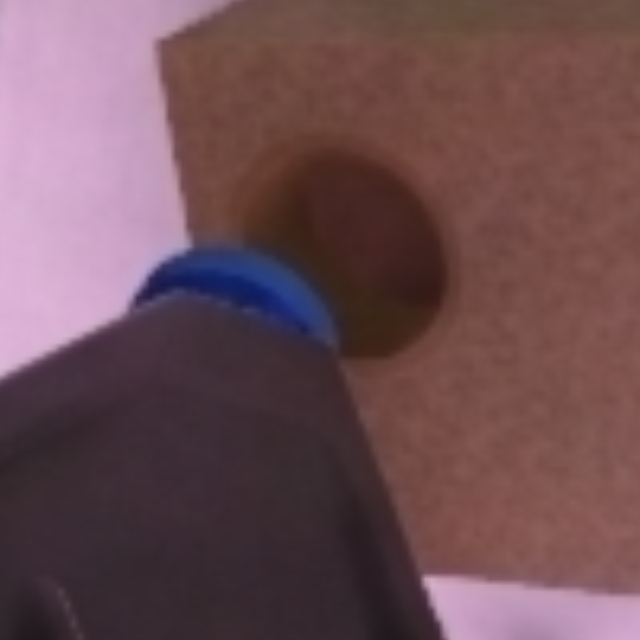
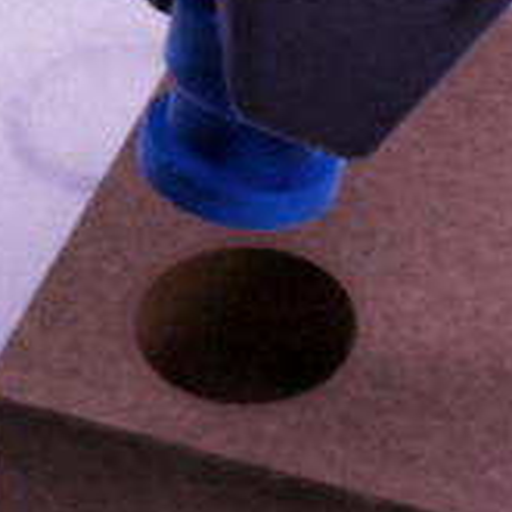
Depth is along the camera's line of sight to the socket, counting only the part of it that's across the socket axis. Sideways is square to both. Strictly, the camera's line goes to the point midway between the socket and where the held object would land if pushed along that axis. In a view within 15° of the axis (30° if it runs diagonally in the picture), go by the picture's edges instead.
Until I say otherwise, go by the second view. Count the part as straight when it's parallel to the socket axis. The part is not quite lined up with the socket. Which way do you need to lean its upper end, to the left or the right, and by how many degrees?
To the left, 11.6°

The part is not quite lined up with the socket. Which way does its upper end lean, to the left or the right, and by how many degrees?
To the right, 11.6°

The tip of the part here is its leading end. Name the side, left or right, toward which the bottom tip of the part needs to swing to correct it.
right

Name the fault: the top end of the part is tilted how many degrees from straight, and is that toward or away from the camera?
6.4 degrees away from the camera

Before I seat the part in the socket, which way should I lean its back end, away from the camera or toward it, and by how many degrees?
Toward the camera, by 6.4 degrees.
